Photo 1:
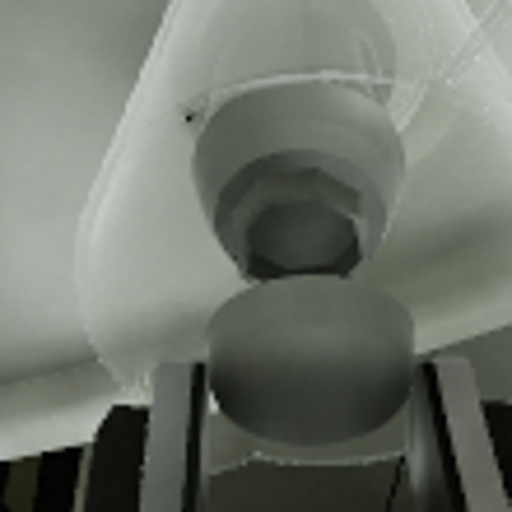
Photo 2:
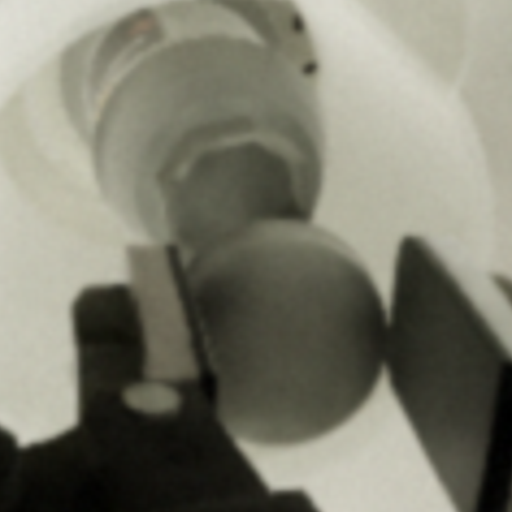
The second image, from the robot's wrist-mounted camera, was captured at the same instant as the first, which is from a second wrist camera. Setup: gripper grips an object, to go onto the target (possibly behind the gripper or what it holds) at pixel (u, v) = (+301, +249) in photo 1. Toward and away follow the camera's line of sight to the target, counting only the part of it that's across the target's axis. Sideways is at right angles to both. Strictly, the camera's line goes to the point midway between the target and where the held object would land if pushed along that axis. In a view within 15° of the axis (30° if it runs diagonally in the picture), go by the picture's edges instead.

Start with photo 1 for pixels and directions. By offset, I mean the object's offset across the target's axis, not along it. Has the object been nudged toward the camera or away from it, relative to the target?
Toward it
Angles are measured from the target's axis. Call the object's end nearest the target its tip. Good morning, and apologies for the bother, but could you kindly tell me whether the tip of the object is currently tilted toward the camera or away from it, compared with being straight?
Toward
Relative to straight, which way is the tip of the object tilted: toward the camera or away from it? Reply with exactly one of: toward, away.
toward
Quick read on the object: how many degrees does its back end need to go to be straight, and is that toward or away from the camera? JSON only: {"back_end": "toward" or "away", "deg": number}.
{"back_end": "toward", "deg": 10}
